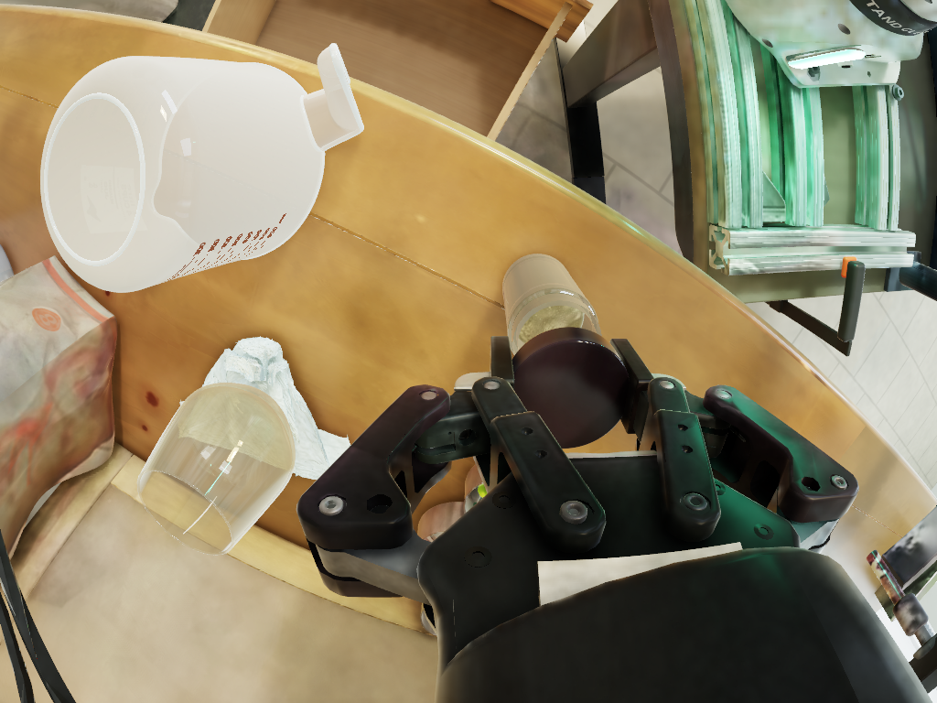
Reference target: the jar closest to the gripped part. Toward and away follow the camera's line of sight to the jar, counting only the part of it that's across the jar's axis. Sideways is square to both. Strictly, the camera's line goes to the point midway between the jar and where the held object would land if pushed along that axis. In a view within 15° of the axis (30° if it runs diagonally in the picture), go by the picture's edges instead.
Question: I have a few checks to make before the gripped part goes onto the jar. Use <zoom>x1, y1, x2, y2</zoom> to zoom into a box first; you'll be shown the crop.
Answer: <zoom>470, 250, 680, 460</zoom>
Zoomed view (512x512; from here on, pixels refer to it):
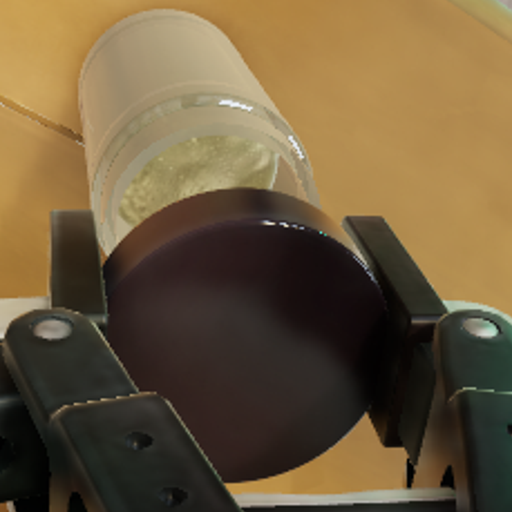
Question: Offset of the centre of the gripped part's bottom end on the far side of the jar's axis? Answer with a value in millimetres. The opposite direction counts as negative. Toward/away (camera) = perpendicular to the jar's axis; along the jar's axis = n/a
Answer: 2.7
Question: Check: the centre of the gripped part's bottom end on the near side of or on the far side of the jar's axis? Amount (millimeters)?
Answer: 2.7 mm to the far side
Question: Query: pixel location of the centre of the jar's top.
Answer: [214, 229]
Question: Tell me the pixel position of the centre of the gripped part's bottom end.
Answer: [231, 322]
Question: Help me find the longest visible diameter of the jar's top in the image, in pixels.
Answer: 222
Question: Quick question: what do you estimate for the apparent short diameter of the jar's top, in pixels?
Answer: 198
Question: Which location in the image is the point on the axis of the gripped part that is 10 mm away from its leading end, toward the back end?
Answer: [241, 356]
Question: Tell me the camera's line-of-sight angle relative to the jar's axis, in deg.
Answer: 25.6
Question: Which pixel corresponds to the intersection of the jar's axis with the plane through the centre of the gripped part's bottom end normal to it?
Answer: [241, 302]
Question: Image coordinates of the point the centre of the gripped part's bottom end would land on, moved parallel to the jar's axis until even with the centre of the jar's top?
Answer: [206, 246]
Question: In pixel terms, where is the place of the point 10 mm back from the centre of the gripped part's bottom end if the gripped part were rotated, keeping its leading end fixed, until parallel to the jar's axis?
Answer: [242, 355]
